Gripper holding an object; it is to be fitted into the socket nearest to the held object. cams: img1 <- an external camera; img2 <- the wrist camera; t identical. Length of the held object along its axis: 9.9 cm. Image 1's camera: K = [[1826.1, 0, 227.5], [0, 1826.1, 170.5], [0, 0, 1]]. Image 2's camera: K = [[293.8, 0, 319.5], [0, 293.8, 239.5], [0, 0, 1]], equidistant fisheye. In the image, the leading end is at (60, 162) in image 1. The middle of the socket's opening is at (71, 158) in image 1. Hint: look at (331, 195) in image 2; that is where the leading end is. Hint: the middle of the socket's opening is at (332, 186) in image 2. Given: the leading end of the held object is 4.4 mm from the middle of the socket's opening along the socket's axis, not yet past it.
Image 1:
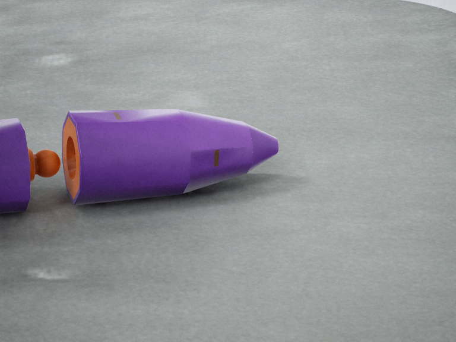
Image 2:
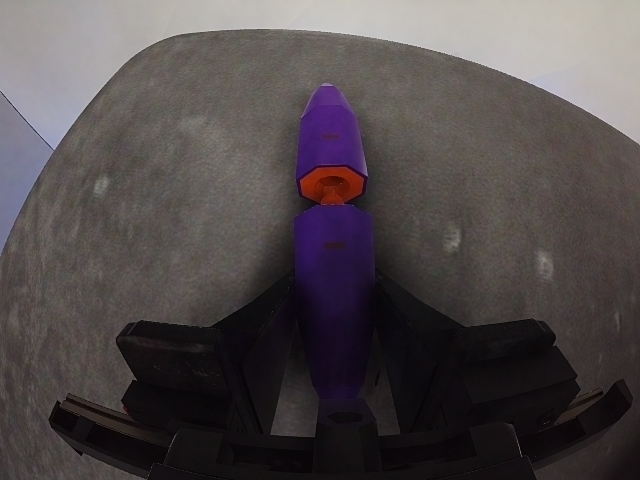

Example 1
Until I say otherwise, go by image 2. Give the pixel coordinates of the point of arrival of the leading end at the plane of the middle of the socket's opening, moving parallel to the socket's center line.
(331, 188)
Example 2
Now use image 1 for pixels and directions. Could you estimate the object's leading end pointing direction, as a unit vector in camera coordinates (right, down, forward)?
[0.96, -0.08, 0.28]
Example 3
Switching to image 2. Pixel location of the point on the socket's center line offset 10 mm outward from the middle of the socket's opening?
(332, 204)
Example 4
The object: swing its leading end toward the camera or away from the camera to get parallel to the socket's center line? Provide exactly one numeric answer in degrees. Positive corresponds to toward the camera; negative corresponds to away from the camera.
0
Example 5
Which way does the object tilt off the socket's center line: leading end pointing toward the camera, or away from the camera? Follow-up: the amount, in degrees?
0 deg
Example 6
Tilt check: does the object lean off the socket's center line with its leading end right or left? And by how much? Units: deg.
0 deg
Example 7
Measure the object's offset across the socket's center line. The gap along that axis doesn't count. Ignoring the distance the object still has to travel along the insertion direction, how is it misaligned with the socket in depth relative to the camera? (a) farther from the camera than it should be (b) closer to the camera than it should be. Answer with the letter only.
a
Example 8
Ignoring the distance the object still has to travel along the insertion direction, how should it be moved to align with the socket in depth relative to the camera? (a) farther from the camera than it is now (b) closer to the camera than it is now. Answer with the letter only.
b
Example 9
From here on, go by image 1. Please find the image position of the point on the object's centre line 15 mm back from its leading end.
(21, 165)
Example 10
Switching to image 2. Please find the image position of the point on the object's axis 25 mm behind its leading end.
(333, 243)
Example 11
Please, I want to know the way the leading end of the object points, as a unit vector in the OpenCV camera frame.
[-0.02, -0.91, 0.41]
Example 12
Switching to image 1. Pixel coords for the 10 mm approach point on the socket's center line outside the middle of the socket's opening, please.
(46, 159)
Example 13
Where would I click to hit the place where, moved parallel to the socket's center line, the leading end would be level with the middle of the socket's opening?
(71, 161)
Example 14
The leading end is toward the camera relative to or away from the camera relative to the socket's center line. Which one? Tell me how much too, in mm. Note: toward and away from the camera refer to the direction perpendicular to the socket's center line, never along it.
0.9 mm away
